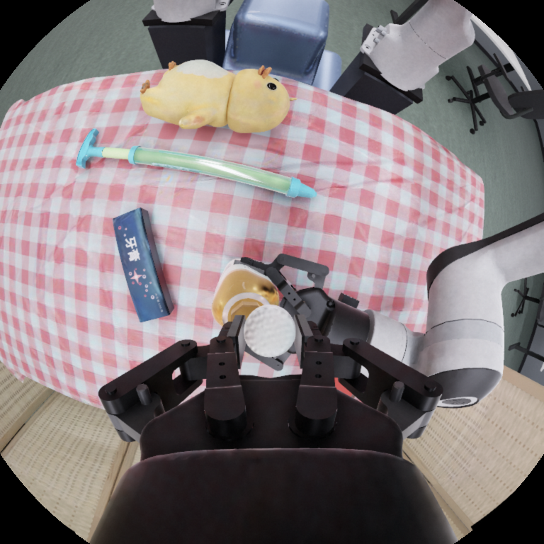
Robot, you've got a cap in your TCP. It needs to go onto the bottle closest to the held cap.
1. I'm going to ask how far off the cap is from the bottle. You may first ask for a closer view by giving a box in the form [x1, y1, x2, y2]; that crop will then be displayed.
[170, 250, 300, 380]
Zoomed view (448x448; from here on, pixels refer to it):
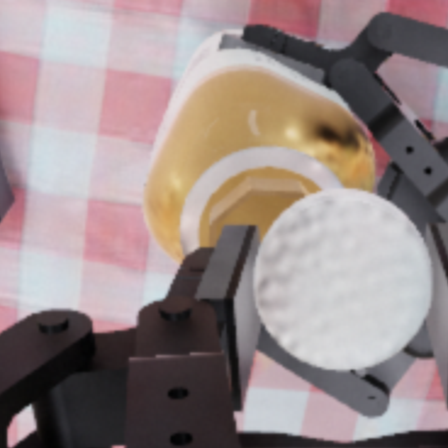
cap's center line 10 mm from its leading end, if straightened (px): (351, 292)
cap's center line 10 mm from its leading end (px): (343, 282)

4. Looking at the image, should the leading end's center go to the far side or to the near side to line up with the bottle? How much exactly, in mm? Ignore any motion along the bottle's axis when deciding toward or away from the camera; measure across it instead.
3.7 mm to the near side

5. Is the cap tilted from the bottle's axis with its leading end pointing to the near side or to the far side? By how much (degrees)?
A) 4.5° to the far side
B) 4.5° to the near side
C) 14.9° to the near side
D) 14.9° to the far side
D

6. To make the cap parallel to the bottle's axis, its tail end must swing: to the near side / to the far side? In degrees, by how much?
14.9° to the far side

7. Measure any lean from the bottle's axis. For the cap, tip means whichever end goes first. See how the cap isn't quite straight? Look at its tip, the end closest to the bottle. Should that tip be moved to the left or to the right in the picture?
Left

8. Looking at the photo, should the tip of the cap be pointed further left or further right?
It should be pointed further left.
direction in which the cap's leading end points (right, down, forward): [-0.01, 0.07, 1.00]
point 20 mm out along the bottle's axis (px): (278, 286)

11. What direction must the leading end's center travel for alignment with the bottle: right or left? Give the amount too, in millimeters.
13.4 mm left

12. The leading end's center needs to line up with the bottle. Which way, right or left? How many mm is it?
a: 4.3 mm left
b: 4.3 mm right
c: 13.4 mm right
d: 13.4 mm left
d
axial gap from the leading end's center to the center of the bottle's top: 14.4 mm
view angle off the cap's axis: 10.2°
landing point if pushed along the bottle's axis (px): (332, 248)
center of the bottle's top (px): (271, 250)
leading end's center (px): (343, 273)
